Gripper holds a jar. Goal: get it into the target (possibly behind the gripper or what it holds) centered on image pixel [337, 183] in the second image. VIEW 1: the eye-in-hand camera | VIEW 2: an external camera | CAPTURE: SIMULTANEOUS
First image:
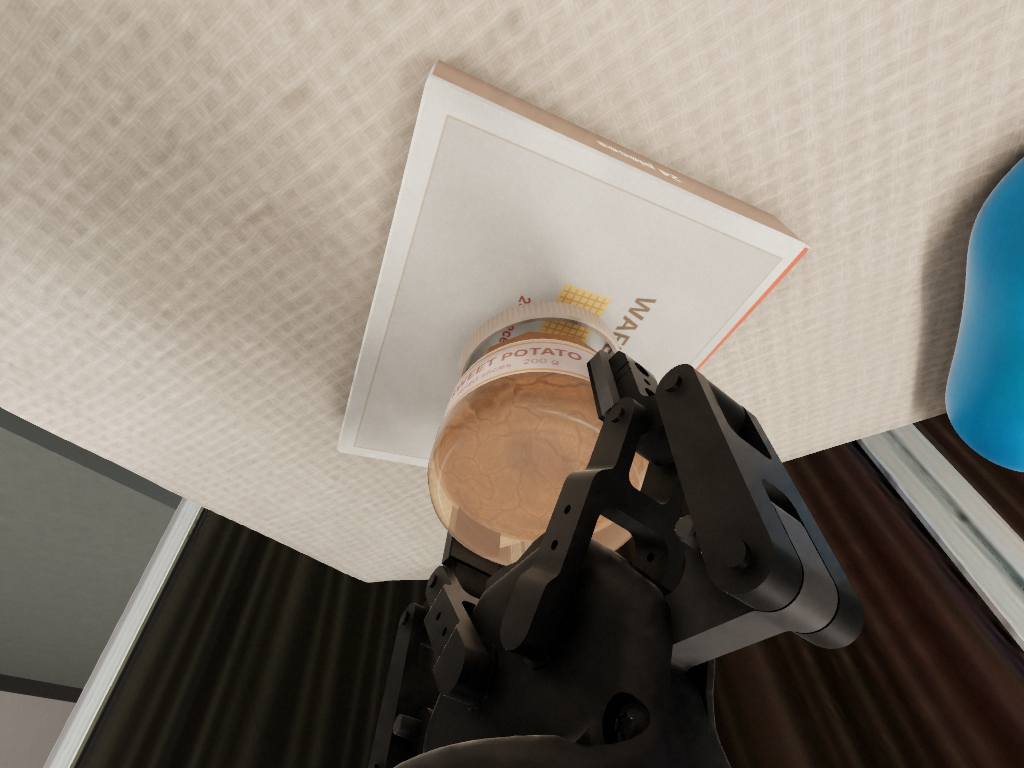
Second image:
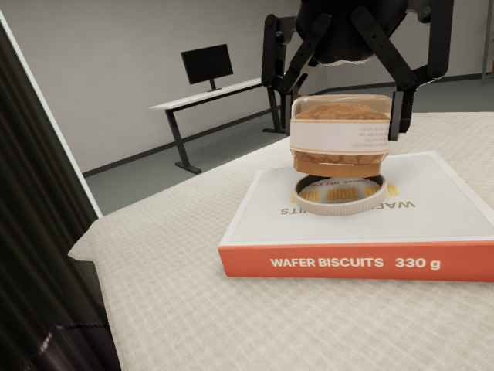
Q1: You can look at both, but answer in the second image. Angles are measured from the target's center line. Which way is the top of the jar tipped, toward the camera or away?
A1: away

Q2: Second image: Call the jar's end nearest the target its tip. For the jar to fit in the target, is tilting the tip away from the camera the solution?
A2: Yes

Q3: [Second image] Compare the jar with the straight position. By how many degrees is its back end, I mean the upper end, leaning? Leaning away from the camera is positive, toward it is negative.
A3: +12°

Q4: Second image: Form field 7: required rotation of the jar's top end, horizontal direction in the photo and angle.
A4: Left, 10°

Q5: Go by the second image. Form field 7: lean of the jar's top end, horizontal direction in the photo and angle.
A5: Right, 10°

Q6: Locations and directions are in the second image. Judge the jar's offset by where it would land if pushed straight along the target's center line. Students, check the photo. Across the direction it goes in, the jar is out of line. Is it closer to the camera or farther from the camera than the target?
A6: Farther
